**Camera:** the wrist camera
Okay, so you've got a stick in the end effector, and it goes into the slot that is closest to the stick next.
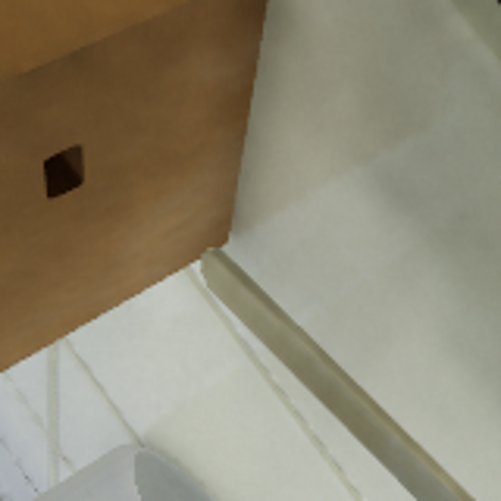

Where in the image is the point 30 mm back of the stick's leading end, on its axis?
(422, 475)
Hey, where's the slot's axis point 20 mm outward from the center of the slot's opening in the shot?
(183, 324)
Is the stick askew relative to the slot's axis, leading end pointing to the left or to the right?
left
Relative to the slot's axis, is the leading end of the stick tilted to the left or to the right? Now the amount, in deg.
left, 5°
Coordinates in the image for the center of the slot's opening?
(64, 172)
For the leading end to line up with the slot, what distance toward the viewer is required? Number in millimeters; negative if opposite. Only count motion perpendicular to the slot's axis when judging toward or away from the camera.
-4.0
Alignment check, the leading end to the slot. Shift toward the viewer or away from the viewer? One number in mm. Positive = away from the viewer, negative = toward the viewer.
4.0
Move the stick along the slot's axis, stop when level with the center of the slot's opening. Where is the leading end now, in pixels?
(99, 126)
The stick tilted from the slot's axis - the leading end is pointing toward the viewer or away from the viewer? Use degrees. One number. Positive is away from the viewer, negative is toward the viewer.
12
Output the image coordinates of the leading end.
(206, 260)
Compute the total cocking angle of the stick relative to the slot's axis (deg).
13°
